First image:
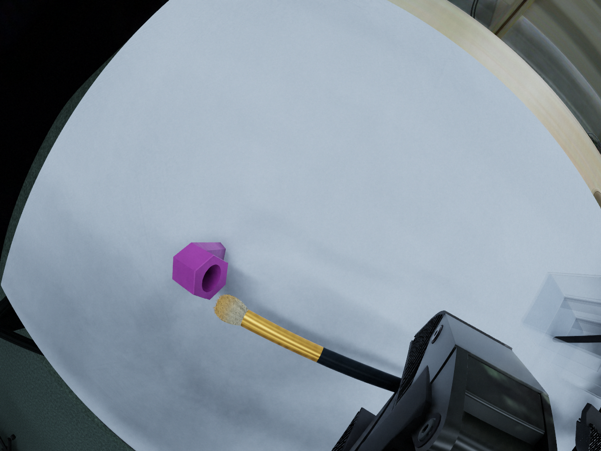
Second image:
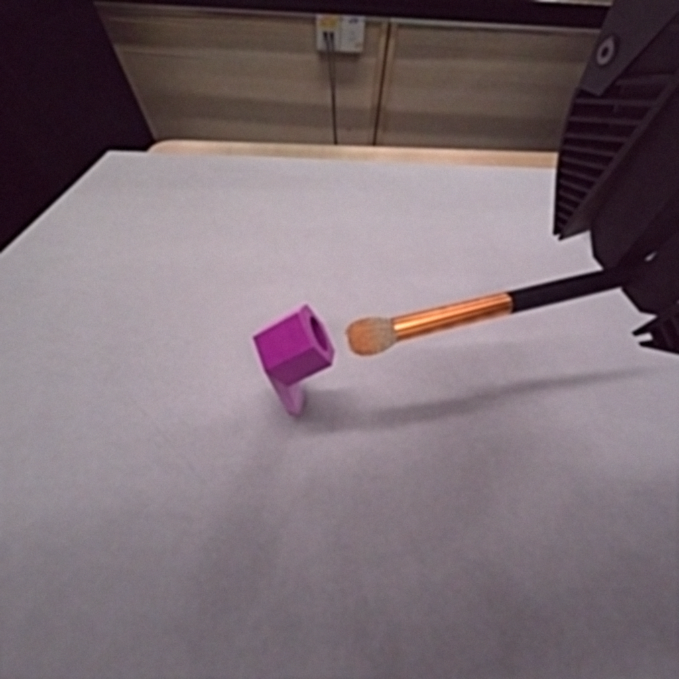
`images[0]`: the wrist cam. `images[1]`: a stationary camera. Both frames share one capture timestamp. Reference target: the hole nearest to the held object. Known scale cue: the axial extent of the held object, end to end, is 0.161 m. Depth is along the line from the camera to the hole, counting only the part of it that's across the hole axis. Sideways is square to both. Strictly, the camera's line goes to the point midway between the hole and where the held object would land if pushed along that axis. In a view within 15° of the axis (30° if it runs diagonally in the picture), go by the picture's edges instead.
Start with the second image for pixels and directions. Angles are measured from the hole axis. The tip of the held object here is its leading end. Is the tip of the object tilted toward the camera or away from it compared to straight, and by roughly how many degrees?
Toward the camera, 14°

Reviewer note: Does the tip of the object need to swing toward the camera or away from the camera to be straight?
The tip needs to swing 14° away from the camera.

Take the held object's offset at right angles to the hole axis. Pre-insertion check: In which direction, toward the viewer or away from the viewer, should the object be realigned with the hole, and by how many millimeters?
Away from the viewer, 5.2 mm

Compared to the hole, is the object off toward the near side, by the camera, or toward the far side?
Toward the near side, 5.2 mm.

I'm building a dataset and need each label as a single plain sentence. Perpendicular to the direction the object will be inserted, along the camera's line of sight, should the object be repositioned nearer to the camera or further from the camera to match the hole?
It should be repositioned further from the camera.

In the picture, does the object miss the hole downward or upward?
It misses downward in the picture.

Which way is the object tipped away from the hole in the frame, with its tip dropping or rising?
rising
